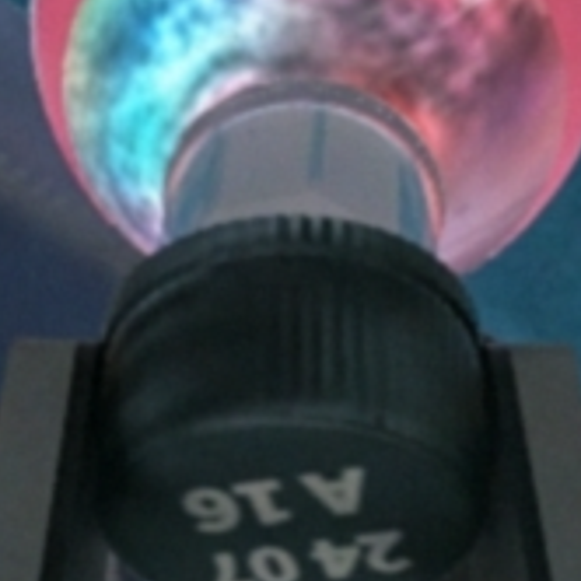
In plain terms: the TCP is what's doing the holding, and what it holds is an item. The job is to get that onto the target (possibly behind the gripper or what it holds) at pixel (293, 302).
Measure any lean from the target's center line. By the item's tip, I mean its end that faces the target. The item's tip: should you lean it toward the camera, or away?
away
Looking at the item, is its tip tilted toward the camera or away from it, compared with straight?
toward
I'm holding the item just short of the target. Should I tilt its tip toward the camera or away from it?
Away from the camera.
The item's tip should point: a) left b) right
b
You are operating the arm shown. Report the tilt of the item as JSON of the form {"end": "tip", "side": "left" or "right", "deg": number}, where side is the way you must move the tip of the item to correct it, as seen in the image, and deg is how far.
{"end": "tip", "side": "right", "deg": 4.9}
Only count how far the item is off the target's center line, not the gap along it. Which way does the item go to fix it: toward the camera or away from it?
Away from the camera, 3 mm.
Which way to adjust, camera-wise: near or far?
Far.
